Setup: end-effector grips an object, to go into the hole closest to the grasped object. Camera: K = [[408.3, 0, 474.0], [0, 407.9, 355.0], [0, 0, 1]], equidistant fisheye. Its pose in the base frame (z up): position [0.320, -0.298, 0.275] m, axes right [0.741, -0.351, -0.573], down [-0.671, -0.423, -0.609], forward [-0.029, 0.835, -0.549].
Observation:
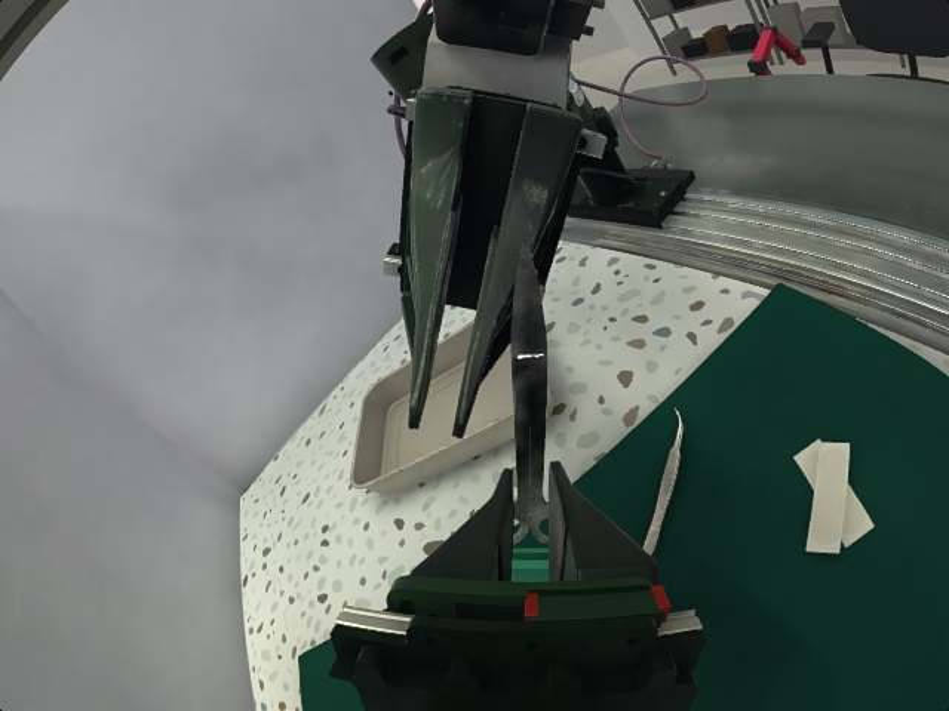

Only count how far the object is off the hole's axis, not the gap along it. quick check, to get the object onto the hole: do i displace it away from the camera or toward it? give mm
toward the camera, 2.3 mm
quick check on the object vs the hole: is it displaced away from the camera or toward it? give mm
away from the camera, 2.3 mm
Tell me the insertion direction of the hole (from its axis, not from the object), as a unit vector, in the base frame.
[-0.55, 0.00, -0.84]
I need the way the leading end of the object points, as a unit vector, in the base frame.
[-0.56, -0.06, -0.83]
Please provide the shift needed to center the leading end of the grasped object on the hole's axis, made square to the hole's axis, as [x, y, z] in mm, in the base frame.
[7.7, -8.1, -5.1]
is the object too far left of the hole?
yes
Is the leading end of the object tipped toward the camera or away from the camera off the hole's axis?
Toward
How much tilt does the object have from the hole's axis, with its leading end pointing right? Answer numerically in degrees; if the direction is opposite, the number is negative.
+0.9
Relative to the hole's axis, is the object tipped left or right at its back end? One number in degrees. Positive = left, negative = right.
+0.9
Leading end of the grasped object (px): (529, 545)
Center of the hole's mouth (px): (553, 556)
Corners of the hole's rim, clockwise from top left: (496, 552), (609, 549), (610, 557), (495, 560)
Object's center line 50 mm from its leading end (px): (530, 468)
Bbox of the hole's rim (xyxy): [495, 549, 610, 560]
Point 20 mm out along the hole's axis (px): (556, 532)
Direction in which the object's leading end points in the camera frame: [0.08, 0.90, 0.42]
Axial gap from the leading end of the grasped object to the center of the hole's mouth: 5.3 mm
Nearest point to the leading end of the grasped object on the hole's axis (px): (554, 550)
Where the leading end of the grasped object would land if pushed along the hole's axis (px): (529, 551)
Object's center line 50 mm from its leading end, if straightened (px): (531, 473)
